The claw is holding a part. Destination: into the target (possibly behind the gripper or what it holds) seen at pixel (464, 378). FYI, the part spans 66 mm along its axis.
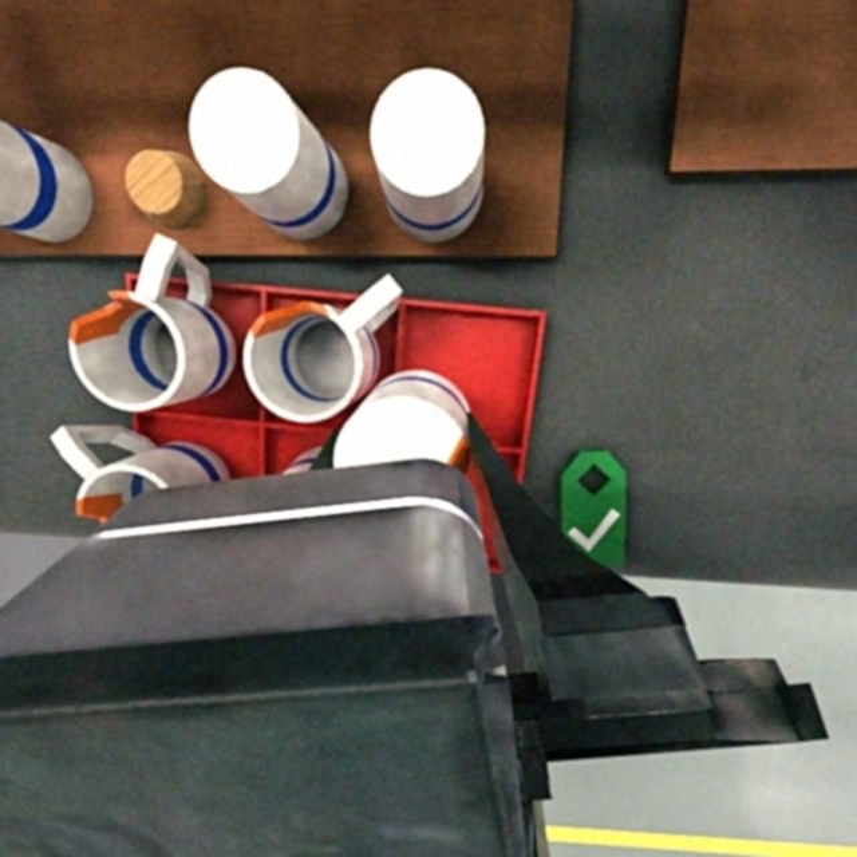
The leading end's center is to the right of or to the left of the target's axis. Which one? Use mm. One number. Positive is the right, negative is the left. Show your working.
Leading end at (416, 425), target at (464, 378)
Gap along the axis ≈ 49.3 mm
Pushed straight in, it lands at (422, 409)
Its miss has a component of 41.4 px to the left
Scale that way ≈ 1.74 px/mm
Offset = 41.4 / 1.74 = 23.8 mm
Final answer: -23.8
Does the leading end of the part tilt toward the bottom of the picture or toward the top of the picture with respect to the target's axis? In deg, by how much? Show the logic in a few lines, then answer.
Leading end at (416, 425)
50 mm back along its center line: (406, 452)
If it were straight, that would be at (405, 453)
The difference has a component of 1.4 px toward the top of the picture
At about 2.71 px/mm, that's 1.4 / 2.71 = 0.5 mm
Its tail end leans asin(0.5 / 50) = 1° that way, so its leading end points toward the bottom of the picture
Final answer: Down, 1°
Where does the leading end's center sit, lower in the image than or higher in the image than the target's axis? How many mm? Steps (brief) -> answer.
Leading end at (416, 425), target at (464, 378)
Gap along the axis ≈ 49.3 mm
Pushed straight in, it lands at (422, 409)
Its miss has a component of 30.7 px toward the bottom of the picture
Scale that way ≈ 1.73 px/mm
Offset = 30.7 / 1.73 = 17.7 mm
Final answer: Lower, 17.7 mm
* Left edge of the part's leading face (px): (361, 425)
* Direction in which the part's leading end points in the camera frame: [0.04, -0.20, 0.98]
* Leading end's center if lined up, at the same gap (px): (467, 388)
